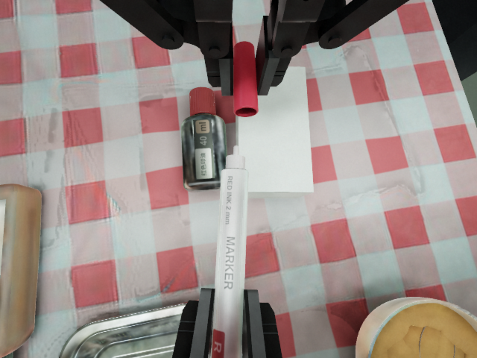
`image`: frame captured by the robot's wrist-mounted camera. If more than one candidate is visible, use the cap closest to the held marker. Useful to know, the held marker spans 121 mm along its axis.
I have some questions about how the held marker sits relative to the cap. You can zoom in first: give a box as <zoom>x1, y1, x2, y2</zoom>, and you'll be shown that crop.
<zoom>160, 80, 330, 250</zoom>
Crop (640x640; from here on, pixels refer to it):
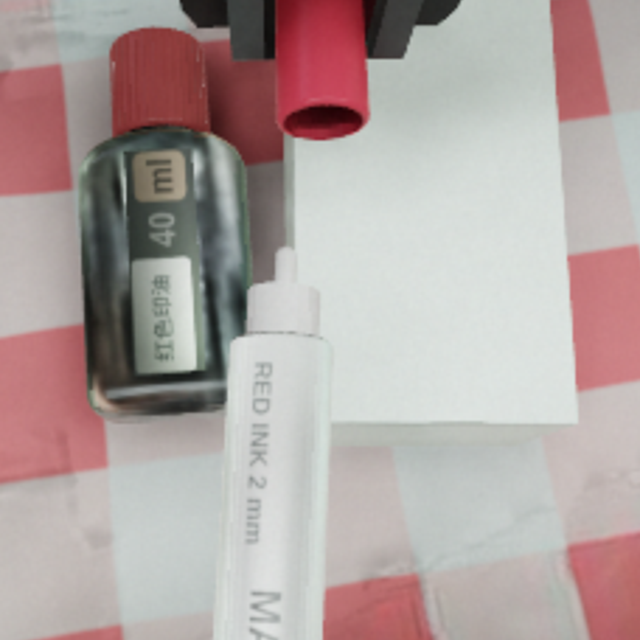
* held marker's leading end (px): (286, 246)
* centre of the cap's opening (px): (323, 122)
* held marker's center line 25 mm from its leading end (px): (278, 416)
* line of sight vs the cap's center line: 66°
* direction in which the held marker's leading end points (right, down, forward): [0.05, -0.98, 0.19]
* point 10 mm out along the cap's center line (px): (326, 186)
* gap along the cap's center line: 19 mm
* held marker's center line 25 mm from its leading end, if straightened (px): (291, 417)
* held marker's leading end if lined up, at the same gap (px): (328, 246)
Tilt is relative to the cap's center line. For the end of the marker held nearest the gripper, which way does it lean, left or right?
left
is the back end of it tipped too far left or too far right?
left
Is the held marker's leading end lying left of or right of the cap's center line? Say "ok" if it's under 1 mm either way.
left
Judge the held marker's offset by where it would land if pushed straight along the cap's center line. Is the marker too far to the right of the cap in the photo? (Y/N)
N
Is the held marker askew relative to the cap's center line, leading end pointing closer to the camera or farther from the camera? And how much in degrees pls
1° farther
